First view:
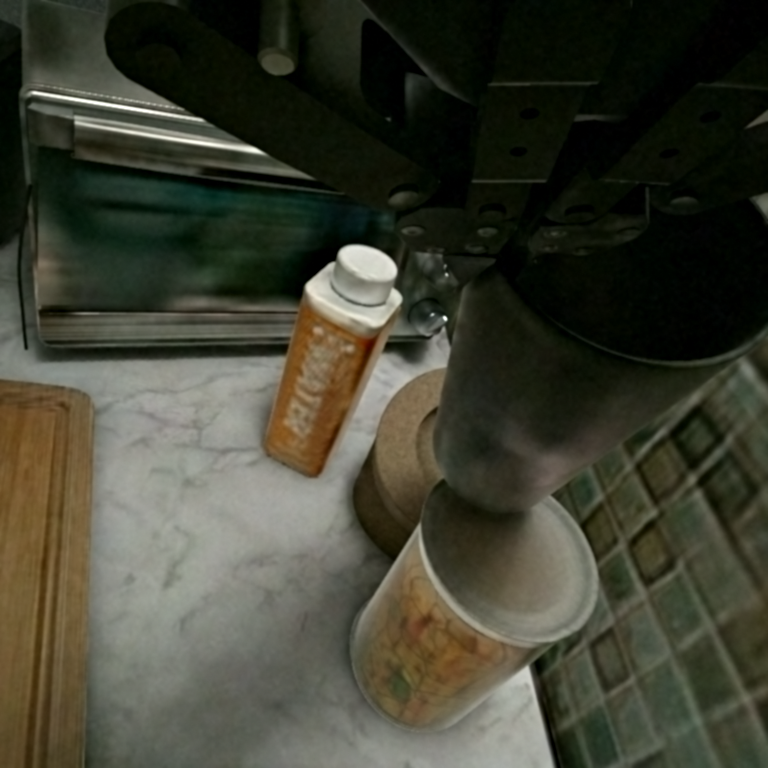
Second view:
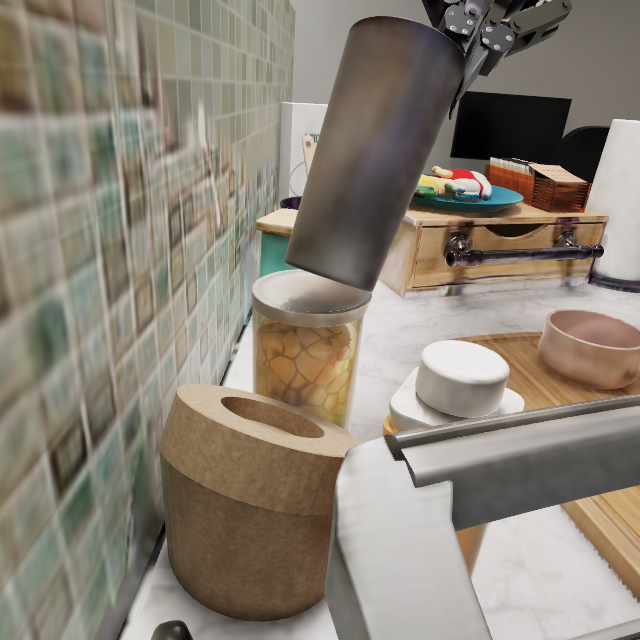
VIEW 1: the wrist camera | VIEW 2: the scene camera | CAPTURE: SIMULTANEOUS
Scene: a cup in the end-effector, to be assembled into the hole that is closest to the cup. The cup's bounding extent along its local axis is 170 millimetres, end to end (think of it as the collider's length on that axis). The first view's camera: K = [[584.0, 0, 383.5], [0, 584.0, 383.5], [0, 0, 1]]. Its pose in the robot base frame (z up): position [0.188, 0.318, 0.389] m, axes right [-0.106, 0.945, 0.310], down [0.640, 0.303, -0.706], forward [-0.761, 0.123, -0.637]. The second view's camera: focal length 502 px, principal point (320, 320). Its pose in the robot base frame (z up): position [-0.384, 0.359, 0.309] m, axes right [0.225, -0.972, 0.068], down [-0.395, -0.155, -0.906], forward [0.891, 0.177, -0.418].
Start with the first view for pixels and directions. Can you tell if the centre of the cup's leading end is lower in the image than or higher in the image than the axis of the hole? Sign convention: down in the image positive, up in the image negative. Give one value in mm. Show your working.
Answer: Leading end at (495, 448), hole at (466, 449)
Gap along the axis ≈ 103.7 mm
Pushed straight in, it lands at (459, 489)
Its miss has a component of 40.1 px down in the image
Scale that way ≈ 1.37 px/mm
Offset = 40.1 / 1.37 = 29.3 mm
So: 29.3
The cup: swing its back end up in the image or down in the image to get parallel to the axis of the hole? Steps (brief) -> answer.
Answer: Leading end at (495, 448)
50 mm back along its center line: (521, 409)
If it were straight, that would be at (522, 418)
The difference has a component of 9.1 px up in the image
At about 2.03 px/mm, that's 9.1 / 2.03 = 4.5 mm
Its back end leans asin(4.5 / 50) = 5° that way, so its leading end points down in the image
So: Down
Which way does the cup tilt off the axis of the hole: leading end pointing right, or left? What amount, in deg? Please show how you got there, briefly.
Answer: Leading end at (495, 448)
50 mm back along its center line: (521, 409)
If it were straight, that would be at (522, 418)
The difference has a component of 0.1 px left
At about 2.1 px/mm, that's 0.1 / 2.1 = 0.0 mm
Its back end leans asin(0.0 / 50) = 0° that way
So: 0°
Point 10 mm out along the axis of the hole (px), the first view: (469, 445)
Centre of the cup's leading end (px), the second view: (327, 278)
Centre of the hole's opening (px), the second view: (273, 416)
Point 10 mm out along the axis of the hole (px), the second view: (277, 402)
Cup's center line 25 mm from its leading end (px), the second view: (338, 246)
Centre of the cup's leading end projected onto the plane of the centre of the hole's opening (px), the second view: (283, 410)
